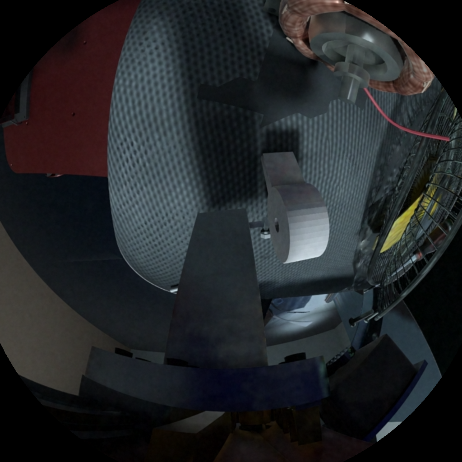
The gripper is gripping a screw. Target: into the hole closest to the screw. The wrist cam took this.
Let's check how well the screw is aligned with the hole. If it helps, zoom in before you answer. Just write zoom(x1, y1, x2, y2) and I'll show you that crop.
zoom(200, 170, 300, 270)
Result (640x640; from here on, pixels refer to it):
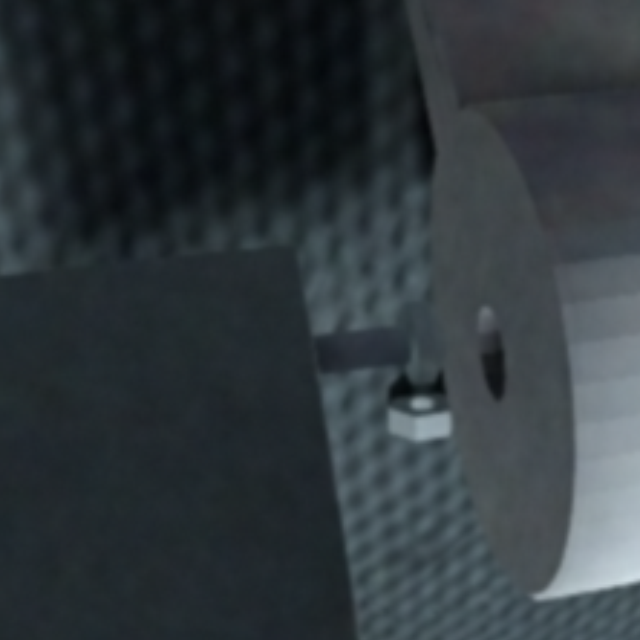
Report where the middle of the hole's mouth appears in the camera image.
(491, 354)
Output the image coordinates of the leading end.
(441, 339)
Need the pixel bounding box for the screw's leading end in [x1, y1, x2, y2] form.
[431, 298, 451, 380]
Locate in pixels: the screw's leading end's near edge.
(450, 337)
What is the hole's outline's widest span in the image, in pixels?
96 px
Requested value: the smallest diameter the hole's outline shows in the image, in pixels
24 px
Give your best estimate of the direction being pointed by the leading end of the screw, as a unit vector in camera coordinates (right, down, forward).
[0.99, -0.12, -0.01]
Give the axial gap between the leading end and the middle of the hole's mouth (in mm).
4.7 mm
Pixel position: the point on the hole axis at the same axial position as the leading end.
(436, 362)
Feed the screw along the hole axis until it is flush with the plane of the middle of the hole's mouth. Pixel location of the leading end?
(497, 331)
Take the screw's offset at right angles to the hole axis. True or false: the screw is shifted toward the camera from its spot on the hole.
True
